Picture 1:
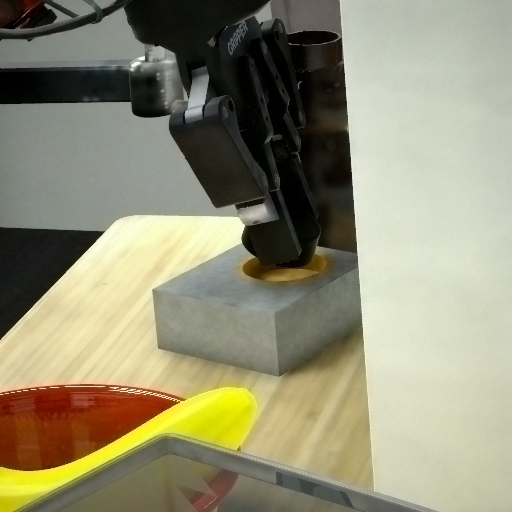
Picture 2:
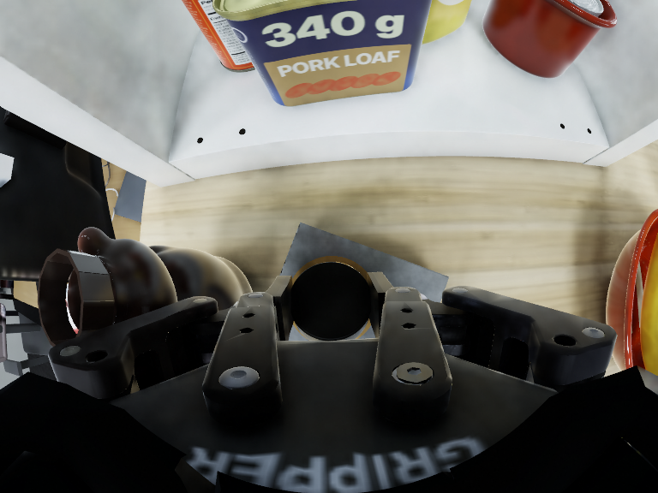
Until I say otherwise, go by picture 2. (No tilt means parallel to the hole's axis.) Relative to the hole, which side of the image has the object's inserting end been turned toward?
Left
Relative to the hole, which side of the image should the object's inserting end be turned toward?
Right
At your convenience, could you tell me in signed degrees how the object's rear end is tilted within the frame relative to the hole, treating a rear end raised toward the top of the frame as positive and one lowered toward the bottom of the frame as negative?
+22°
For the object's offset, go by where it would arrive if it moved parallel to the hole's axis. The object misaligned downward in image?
Yes
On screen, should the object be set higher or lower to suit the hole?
higher
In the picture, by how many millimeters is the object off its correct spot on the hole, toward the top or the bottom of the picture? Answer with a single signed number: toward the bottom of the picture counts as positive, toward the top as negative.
+2.9 mm
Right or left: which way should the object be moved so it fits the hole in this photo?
left
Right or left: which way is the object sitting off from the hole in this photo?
right
